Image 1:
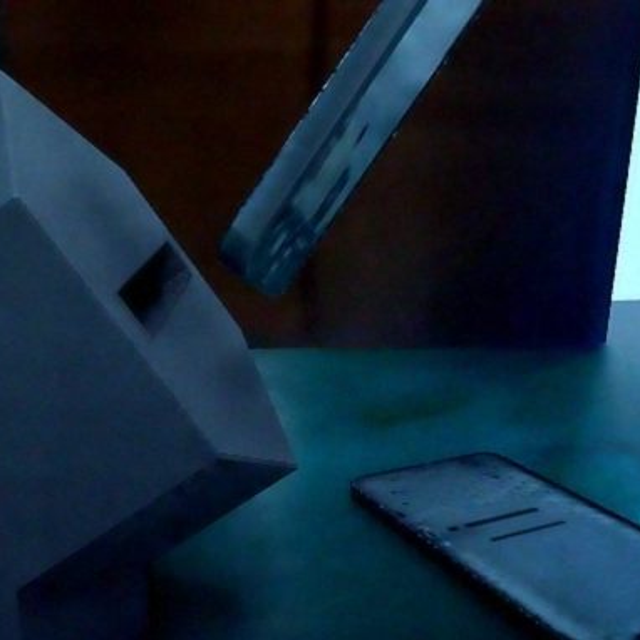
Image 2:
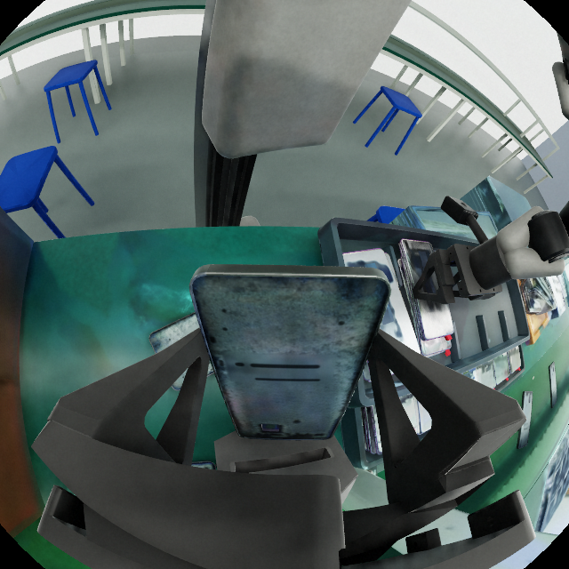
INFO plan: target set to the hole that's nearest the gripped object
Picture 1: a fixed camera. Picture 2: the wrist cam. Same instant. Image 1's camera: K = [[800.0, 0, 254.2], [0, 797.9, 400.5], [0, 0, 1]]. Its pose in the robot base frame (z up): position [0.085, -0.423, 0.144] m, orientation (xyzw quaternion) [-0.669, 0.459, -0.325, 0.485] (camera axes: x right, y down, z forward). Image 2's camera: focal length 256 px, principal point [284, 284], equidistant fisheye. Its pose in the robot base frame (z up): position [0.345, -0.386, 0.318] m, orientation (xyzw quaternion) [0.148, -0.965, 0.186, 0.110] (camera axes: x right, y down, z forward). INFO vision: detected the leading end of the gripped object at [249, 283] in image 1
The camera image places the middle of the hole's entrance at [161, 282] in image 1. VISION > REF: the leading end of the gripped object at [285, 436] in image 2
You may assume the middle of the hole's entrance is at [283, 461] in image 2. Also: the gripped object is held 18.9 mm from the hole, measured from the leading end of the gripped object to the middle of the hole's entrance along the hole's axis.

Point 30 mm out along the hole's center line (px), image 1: [255, 214]
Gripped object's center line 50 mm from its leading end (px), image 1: [364, 117]
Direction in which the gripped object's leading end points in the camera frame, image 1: [-0.57, 0.81, 0.12]
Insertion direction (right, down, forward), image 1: [-0.81, 0.54, 0.21]
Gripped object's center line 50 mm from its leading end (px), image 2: [286, 412]
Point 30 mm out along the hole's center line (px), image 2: [286, 440]
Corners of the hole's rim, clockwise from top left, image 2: [233, 462], [325, 447], [331, 457], [235, 474]
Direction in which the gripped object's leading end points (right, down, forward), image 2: [-0.01, 0.81, 0.59]
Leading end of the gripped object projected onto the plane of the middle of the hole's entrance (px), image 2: [283, 449]
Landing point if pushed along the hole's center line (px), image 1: [190, 325]
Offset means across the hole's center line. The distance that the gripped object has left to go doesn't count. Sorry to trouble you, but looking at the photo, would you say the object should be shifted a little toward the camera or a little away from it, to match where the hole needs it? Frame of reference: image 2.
toward
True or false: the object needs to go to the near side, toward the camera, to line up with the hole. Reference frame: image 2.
True
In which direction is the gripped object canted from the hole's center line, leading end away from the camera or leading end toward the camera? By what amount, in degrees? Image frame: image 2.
Away, 21°
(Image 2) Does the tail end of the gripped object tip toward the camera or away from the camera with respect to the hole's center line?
Toward
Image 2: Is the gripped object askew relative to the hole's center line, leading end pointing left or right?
Right
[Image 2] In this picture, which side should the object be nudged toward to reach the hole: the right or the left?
It should be nudged toward the right.
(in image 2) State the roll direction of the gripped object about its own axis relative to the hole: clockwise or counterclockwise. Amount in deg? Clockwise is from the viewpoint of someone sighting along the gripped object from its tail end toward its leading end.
Clockwise, 16°
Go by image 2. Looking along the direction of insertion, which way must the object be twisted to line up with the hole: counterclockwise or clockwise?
counterclockwise
